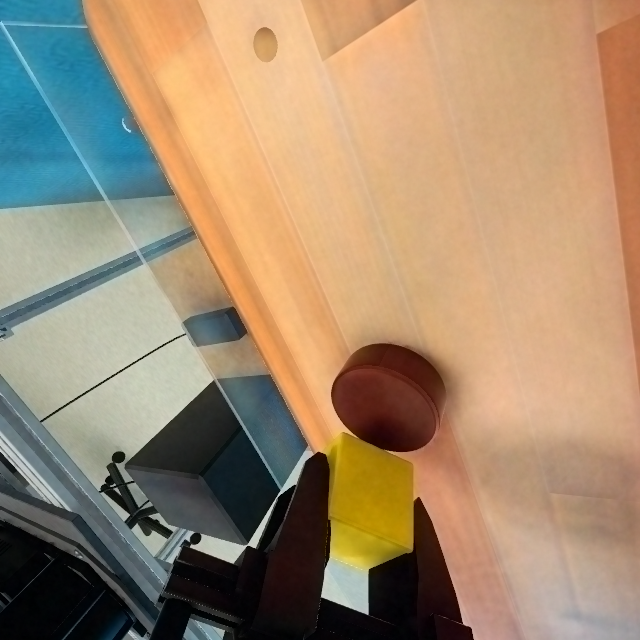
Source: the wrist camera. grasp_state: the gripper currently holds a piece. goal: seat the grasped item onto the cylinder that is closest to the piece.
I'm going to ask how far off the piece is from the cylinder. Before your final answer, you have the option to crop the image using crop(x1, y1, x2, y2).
crop(220, 290, 510, 580)
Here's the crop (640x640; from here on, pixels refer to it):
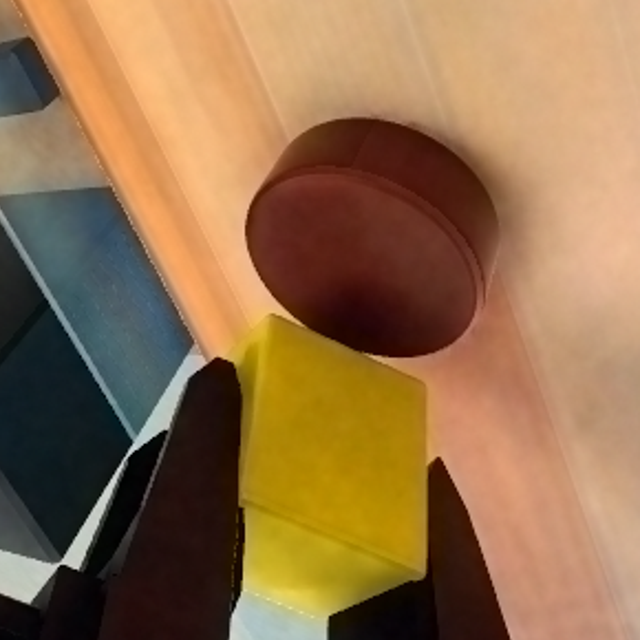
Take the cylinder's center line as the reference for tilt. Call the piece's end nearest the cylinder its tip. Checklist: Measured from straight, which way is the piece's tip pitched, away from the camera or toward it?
The tip is pitched 4° toward the camera.
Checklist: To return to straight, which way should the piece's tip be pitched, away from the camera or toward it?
The tip should be pitched 4° away from the camera.
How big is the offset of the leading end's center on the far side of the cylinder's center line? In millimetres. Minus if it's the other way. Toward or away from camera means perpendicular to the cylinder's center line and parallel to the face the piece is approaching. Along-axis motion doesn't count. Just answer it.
17
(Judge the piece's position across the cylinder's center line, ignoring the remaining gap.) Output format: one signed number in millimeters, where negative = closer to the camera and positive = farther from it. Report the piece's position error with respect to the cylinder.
17
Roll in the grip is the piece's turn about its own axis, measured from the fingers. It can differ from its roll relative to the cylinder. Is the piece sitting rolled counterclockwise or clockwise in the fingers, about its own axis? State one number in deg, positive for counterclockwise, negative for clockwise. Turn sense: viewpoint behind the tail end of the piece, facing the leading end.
0
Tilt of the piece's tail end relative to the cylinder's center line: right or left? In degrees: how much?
Right, 15°
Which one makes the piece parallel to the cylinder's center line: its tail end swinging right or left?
Left
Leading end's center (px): [307, 381]
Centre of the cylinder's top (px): [354, 271]
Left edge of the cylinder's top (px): [244, 216]
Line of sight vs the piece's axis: 60°
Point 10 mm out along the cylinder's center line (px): [335, 314]
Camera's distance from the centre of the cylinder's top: 14.5 cm
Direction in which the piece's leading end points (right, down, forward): [0.19, -0.63, 0.76]
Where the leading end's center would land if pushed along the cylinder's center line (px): [330, 330]
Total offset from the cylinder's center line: 17 mm
